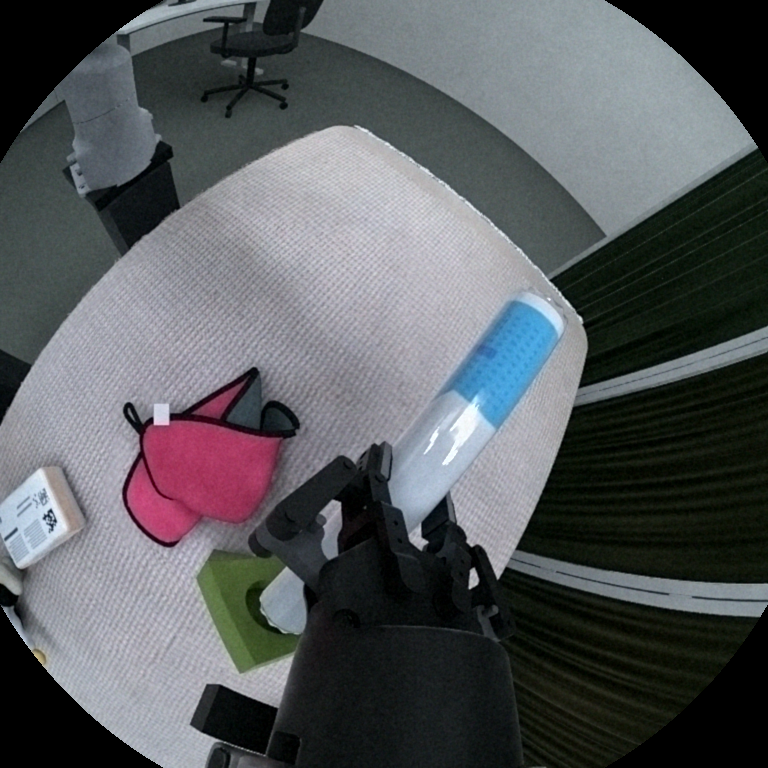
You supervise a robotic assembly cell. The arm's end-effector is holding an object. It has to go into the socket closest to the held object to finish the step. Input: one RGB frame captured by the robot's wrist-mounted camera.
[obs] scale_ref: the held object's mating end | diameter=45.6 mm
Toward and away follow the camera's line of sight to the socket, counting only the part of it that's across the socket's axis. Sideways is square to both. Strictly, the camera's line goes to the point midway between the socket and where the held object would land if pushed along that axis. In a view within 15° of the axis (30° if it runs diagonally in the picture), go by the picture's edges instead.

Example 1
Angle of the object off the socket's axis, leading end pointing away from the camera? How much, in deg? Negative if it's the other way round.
-8
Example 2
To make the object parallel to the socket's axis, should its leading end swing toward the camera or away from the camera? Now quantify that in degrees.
Away, 8°
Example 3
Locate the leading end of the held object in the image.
(284, 611)
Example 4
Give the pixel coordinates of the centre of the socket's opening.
(274, 606)
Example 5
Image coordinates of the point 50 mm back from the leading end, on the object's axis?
(318, 578)
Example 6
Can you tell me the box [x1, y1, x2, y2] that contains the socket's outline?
[245, 579, 302, 634]
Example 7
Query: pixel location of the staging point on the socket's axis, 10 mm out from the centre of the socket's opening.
(280, 601)
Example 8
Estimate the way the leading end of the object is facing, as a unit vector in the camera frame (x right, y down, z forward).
[-0.63, 0.78, -0.01]
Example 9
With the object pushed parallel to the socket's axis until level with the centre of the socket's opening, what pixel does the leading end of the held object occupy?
(281, 613)
